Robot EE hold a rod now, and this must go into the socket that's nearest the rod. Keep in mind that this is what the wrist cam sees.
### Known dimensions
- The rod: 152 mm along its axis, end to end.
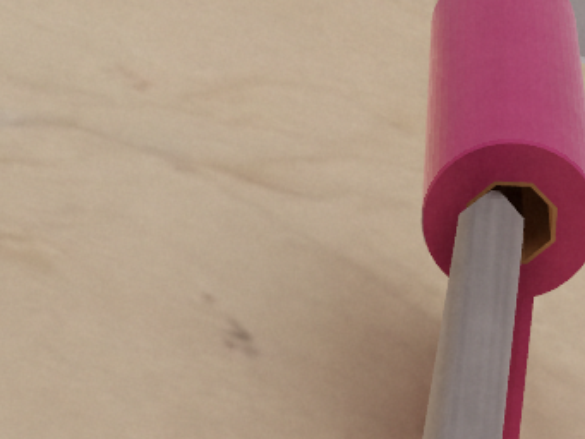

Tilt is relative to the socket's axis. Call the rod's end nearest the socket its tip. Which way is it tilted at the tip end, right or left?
right
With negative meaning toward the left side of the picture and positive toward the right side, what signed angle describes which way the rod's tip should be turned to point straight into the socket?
-4.3°
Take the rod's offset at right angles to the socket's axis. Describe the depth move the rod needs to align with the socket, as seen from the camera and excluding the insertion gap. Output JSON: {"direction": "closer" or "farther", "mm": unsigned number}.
{"direction": "farther", "mm": 4}
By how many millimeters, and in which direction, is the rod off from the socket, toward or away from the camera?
4 mm toward the camera
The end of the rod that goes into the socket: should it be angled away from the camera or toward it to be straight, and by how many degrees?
Away from the camera, 2.2°
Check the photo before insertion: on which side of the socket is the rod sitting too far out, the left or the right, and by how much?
The left, 1 mm
